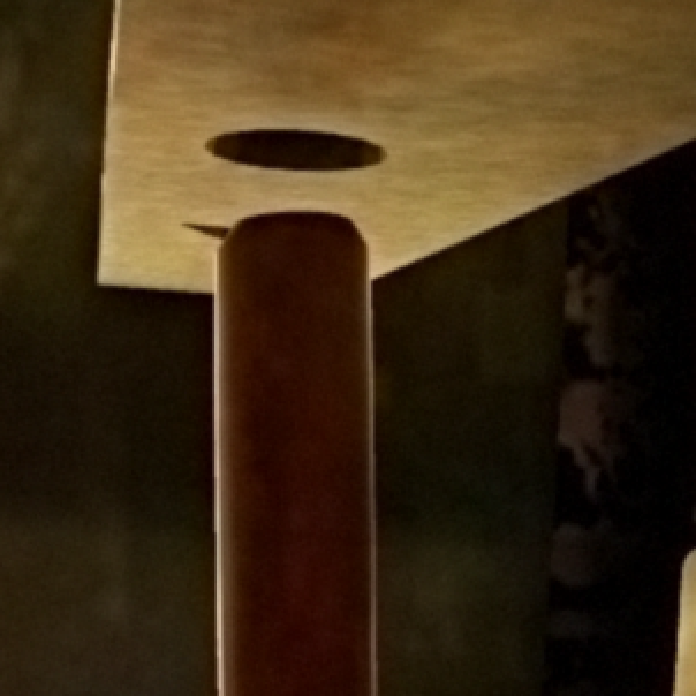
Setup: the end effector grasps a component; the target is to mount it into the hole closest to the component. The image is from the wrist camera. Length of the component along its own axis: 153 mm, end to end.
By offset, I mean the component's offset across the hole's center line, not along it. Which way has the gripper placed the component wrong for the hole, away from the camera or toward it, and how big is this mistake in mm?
Toward the camera, 9.2 mm.

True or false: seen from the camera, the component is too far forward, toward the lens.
True

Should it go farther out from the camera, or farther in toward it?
Farther out from the camera, 9.2 mm.

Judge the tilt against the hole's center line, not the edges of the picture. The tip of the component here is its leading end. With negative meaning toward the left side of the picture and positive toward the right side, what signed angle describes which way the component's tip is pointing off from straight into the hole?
-4°

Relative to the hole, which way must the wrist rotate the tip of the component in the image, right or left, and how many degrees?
Right, 4 degrees
